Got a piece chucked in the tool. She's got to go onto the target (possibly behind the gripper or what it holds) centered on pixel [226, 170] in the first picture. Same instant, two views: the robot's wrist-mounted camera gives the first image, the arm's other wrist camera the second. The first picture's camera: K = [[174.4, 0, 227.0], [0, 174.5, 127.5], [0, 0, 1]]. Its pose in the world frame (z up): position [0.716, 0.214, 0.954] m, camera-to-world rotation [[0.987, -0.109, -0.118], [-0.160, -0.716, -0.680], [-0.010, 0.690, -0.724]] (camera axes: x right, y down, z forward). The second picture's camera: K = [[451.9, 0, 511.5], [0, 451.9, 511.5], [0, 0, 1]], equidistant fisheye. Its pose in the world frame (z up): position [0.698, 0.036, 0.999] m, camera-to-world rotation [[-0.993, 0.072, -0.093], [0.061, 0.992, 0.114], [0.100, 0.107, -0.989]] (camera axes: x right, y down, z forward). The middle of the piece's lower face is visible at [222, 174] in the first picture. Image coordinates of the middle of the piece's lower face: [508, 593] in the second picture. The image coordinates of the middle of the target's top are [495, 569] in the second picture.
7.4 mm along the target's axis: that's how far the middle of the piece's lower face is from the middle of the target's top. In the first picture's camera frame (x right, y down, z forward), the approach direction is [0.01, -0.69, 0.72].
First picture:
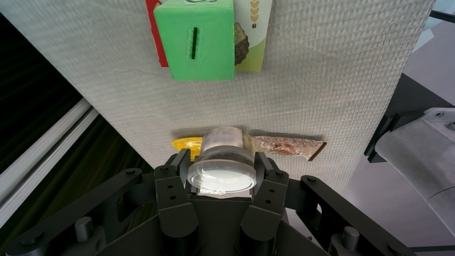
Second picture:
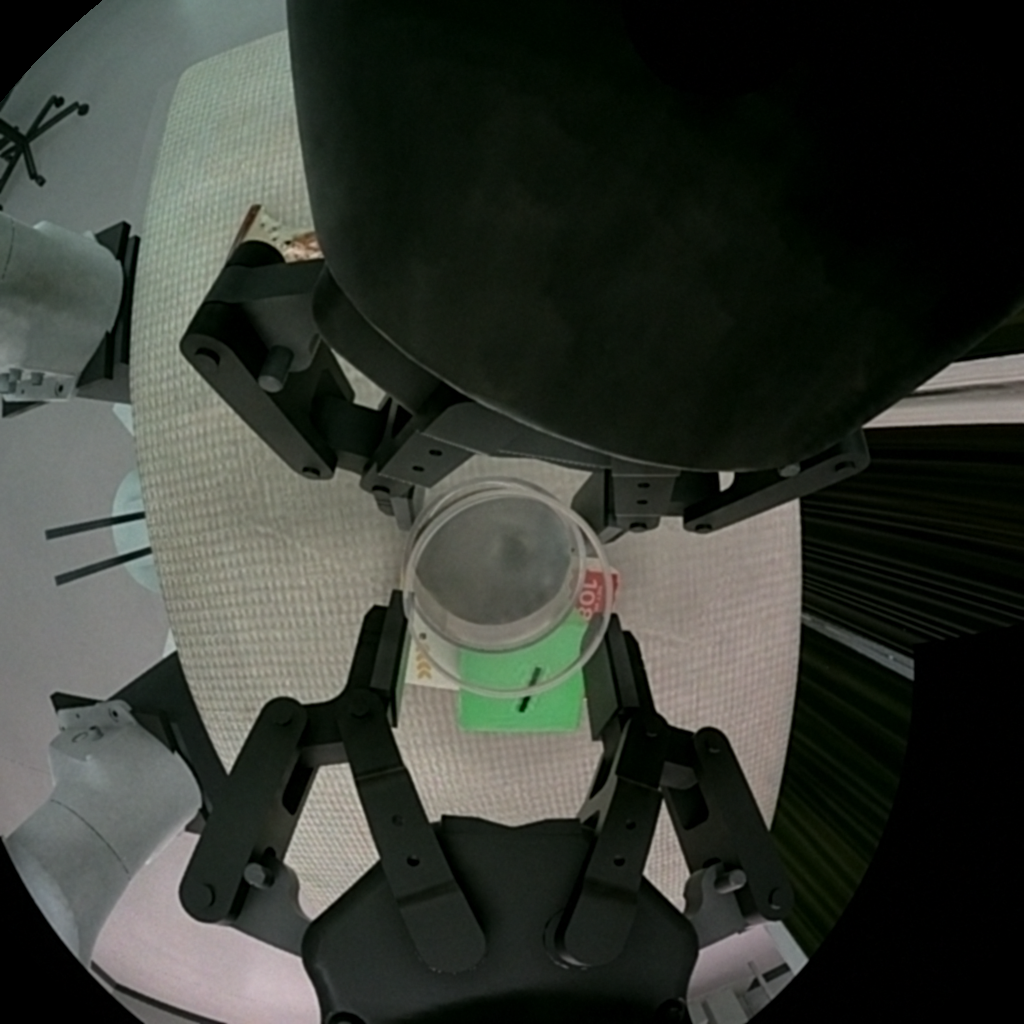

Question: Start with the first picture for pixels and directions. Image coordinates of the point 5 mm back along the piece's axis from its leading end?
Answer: [222, 179]
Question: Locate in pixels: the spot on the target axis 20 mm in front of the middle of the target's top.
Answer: [226, 190]
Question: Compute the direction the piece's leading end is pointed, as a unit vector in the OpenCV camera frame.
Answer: [0.04, -0.81, 0.59]
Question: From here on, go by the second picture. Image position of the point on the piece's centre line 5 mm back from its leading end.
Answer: [511, 595]
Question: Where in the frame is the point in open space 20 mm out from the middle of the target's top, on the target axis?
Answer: [500, 586]
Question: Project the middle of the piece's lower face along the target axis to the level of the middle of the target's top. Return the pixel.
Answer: [506, 587]
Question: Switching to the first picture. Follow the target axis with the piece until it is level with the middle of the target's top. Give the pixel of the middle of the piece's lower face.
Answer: [222, 167]
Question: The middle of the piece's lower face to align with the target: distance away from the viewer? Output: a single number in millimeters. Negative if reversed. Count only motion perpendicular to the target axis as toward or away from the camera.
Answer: 5.5
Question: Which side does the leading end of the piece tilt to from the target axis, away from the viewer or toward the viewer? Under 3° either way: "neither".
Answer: Toward
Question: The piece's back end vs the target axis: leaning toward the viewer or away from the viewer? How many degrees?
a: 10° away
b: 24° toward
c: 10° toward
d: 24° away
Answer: a
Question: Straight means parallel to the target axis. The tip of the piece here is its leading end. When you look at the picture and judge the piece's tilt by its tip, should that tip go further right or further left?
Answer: The tip should go further left.
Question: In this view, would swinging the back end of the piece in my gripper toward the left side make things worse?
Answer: Yes
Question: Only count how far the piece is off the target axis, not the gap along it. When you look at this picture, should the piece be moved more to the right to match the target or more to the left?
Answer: right
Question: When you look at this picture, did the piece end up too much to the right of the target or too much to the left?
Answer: left
